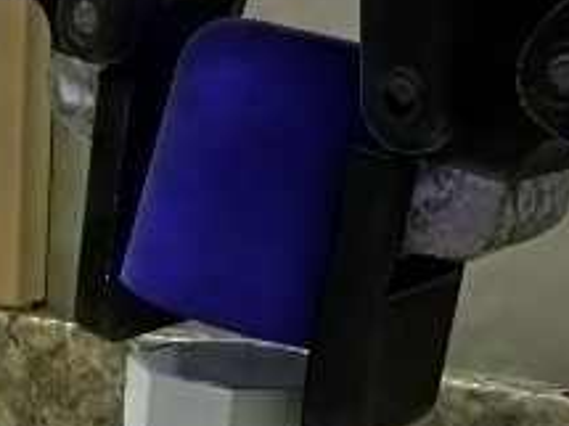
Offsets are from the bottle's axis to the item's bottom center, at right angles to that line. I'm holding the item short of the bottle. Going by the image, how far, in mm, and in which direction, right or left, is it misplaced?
0.8 mm, right
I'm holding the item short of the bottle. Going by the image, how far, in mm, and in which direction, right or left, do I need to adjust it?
0.8 mm, left
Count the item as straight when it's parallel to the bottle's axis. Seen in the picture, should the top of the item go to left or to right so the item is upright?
left
